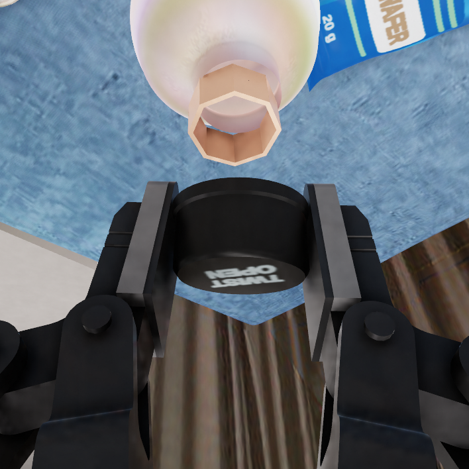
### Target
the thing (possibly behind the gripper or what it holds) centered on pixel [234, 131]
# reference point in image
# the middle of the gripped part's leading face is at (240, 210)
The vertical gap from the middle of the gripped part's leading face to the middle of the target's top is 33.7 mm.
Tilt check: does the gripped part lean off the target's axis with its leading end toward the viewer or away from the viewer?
toward
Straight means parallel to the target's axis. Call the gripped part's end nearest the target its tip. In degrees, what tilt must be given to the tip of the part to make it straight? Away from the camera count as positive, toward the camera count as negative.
+16°
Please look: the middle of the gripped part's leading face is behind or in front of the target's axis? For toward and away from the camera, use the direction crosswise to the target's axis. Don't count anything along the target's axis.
in front
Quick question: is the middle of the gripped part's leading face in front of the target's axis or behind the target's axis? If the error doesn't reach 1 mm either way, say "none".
in front
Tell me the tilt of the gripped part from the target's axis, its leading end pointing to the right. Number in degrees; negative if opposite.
+4
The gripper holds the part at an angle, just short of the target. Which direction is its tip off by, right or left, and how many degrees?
Right, 4 degrees
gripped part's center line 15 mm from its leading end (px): (239, 269)
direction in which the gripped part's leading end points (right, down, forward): [0.02, -0.92, 0.39]
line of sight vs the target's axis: 39°
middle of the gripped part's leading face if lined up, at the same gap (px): (240, 218)
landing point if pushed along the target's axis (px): (234, 123)
